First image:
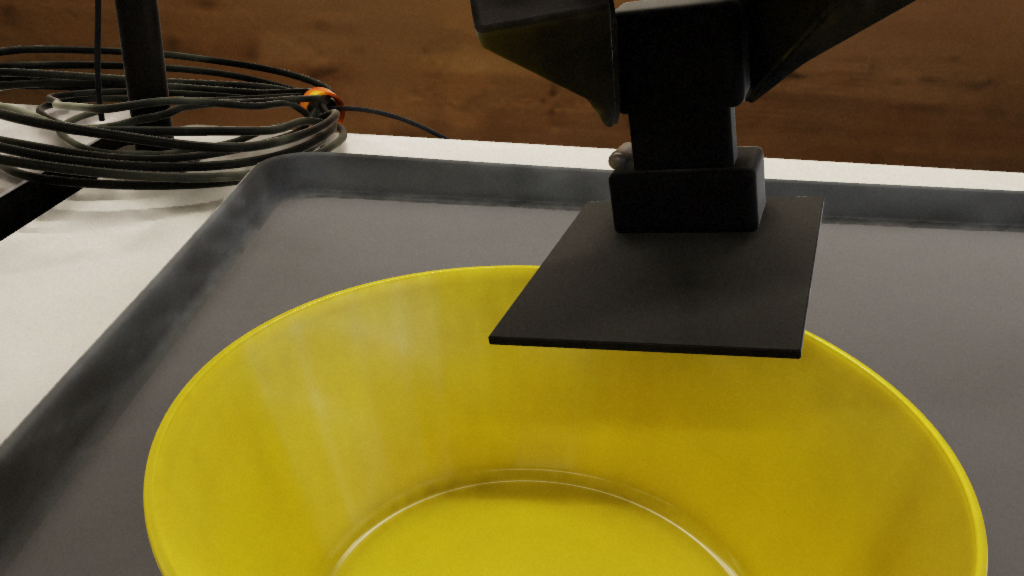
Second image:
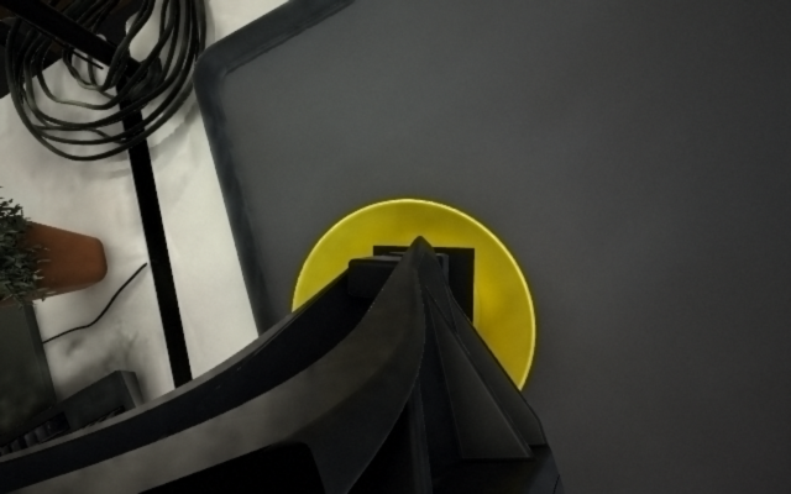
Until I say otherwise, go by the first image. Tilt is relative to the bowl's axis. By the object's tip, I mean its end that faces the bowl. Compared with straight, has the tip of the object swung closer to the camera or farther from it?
farther

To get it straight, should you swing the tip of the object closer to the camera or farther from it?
closer

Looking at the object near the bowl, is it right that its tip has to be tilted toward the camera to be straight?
Yes

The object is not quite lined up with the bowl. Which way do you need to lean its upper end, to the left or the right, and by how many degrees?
To the right, 12.3°

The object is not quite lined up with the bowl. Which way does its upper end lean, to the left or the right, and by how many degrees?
To the left, 12.3°

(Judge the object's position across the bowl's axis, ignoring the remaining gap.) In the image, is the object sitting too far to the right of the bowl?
Yes

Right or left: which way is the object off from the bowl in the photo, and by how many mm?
Right, 20.8 mm

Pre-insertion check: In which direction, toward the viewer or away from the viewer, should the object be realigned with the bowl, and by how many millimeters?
Toward the viewer, 12.5 mm

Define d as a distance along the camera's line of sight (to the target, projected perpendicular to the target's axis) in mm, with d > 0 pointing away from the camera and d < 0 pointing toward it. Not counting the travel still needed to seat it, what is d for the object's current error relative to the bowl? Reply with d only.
12.5

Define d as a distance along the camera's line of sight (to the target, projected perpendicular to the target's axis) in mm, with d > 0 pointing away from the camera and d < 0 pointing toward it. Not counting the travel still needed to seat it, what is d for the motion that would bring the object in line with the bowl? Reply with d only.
-12.5
